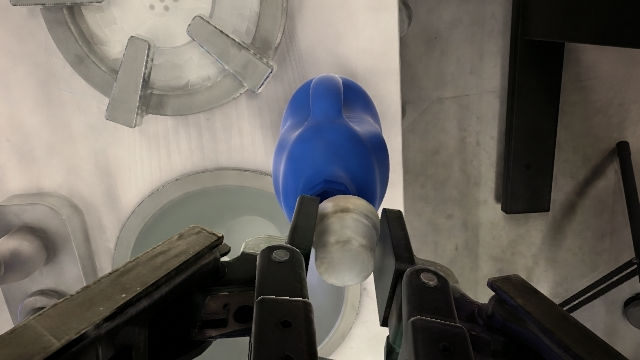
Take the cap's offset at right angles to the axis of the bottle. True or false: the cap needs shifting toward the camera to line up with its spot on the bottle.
True
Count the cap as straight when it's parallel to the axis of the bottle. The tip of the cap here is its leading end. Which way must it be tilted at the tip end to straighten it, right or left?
left
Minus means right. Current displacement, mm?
-5.9 mm
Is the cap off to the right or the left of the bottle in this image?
The right
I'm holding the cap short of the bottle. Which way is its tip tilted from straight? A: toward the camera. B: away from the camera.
A
